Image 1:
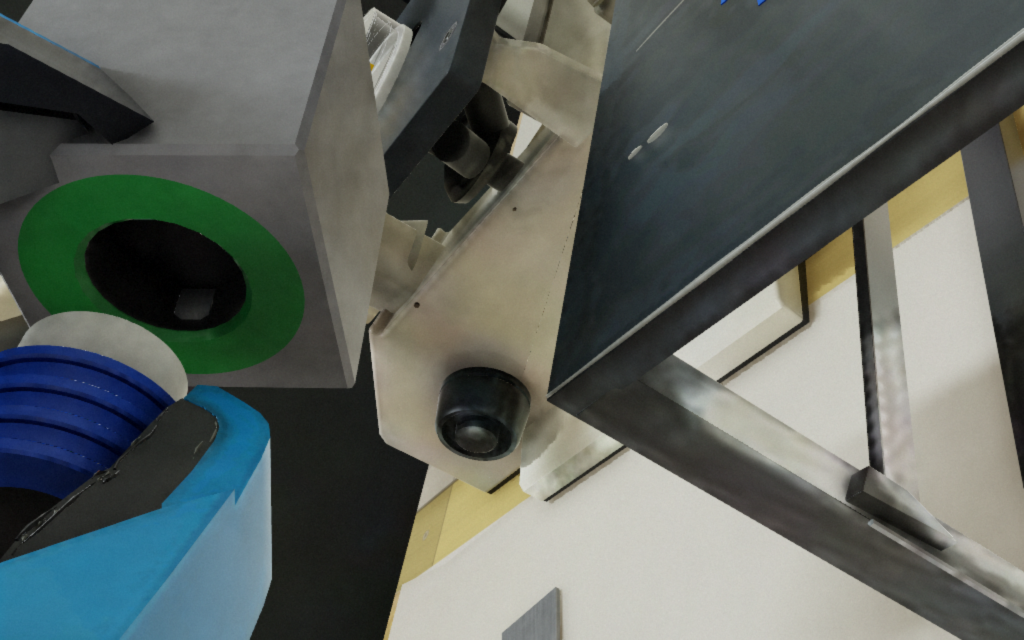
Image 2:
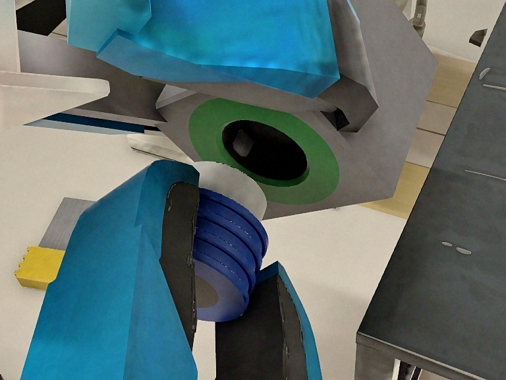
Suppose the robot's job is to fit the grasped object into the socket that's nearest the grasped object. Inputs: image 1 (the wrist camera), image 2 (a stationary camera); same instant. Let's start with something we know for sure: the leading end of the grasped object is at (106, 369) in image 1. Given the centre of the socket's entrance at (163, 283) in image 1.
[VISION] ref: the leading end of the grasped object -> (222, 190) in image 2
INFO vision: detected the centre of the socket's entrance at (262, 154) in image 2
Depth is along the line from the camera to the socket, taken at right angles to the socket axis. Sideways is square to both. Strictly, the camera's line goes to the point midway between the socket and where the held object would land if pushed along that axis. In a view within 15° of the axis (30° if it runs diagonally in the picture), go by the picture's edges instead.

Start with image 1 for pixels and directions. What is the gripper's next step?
Swing the grasped object's back end 3 degrees to the right and 5 degrees further from the camera, pivoting on its leading end. Shift the grasped object 5 mm to the right and 5 mm nearer to the camera. Then slide it straight in.
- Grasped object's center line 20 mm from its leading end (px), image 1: (70, 446)
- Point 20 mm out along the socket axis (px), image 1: (137, 356)
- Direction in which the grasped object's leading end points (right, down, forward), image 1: [0.03, -0.67, 0.74]
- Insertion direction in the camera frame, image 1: [0.03, -0.73, 0.68]
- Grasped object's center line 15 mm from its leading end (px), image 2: (208, 225)
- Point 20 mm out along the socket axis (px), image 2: (241, 198)
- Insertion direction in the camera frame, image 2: [0.37, -0.78, 0.50]
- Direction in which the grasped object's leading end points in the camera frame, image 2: [0.30, -0.77, 0.57]
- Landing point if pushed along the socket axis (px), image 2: (245, 143)
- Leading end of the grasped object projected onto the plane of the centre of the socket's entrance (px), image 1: (135, 291)
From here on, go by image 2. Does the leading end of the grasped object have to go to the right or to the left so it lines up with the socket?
Right
